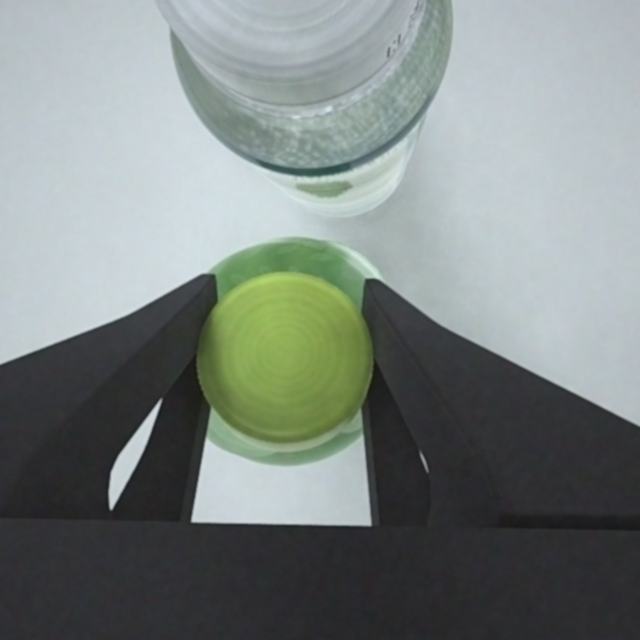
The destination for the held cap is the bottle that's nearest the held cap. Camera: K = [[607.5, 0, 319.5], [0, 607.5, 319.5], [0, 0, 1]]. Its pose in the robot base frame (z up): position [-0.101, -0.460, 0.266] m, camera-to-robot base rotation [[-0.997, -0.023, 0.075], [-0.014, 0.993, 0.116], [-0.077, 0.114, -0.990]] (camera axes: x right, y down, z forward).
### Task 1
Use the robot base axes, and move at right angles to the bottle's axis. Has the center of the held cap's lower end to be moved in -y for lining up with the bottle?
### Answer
no
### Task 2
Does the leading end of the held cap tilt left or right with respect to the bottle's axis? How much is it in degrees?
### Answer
5° left
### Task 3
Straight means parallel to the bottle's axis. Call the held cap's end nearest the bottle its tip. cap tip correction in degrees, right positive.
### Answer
5
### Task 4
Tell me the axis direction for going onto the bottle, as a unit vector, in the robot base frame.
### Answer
[0.00, 0.00, -1.00]
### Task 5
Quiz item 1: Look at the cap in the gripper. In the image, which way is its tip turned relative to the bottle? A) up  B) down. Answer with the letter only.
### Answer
B
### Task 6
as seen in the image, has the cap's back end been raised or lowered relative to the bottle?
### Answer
it's been raised.
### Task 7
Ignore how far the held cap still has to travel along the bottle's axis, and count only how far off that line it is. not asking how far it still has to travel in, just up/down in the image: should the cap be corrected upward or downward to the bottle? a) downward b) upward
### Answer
a
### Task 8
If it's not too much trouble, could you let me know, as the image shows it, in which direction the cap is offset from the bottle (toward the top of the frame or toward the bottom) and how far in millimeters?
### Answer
Toward the top of the frame, 7 mm
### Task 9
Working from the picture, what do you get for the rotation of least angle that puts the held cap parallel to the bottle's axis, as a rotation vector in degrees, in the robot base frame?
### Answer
[-24, 5, 0]
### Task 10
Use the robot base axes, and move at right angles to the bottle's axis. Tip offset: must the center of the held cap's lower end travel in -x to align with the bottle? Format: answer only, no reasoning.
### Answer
no
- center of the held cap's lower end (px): x=287, y=368
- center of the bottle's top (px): x=249, y=394
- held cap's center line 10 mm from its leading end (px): x=285, y=354
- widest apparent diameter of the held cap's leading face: 166 px
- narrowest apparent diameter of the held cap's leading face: 160 px
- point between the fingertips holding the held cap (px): x=290, y=303
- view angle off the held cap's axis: 13°
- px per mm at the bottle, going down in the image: 4.9
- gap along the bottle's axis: 8 mm
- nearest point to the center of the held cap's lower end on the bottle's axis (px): x=241, y=404
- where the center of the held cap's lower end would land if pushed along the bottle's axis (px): x=292, y=360
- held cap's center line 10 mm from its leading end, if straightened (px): x=279, y=379
